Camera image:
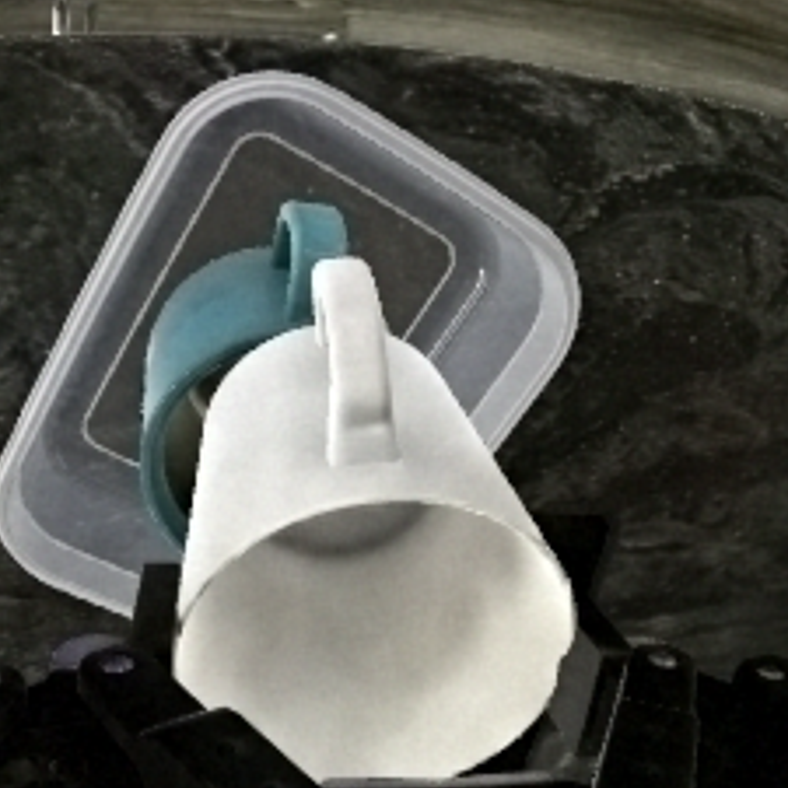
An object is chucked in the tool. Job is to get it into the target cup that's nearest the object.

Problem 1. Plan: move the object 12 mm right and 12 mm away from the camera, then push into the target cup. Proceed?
Not yet. That move goes the wrong way. Shift the object 12 mm left and 12 mm away from the camera. Then push it straight in.
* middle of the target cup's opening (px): (289, 472)
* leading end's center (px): (331, 443)
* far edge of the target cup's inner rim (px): (315, 578)
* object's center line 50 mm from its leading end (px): (356, 560)
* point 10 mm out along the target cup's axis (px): (293, 492)
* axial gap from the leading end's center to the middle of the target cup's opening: 10 mm
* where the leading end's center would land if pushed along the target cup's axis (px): (326, 424)
